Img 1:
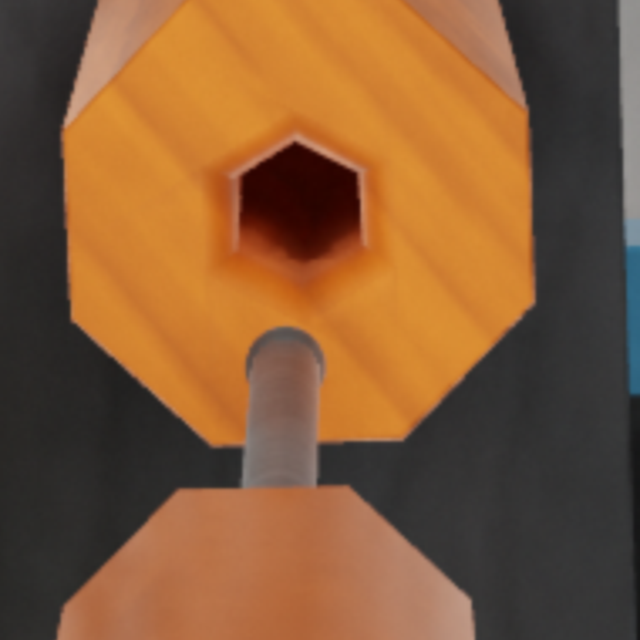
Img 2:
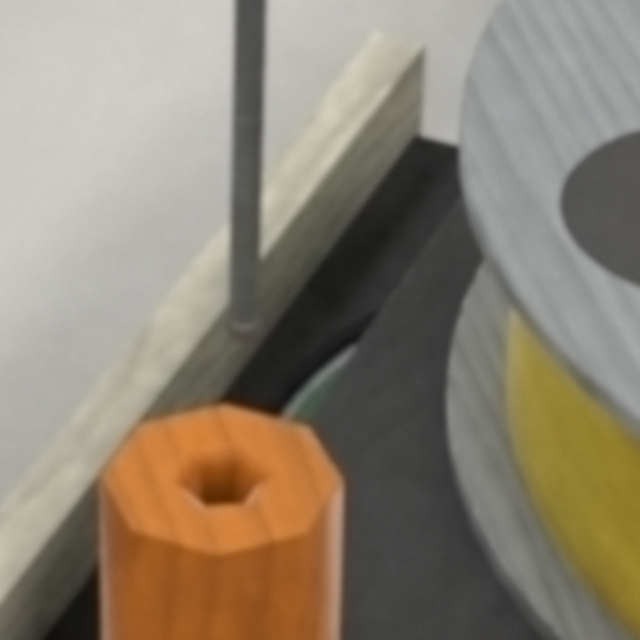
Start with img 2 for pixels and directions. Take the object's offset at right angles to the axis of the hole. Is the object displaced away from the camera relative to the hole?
Yes

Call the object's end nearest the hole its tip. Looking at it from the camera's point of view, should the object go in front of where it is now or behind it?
front

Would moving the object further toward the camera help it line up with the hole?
Yes

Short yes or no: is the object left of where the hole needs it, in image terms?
No

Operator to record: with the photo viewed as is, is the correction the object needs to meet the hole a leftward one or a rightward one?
Leftward
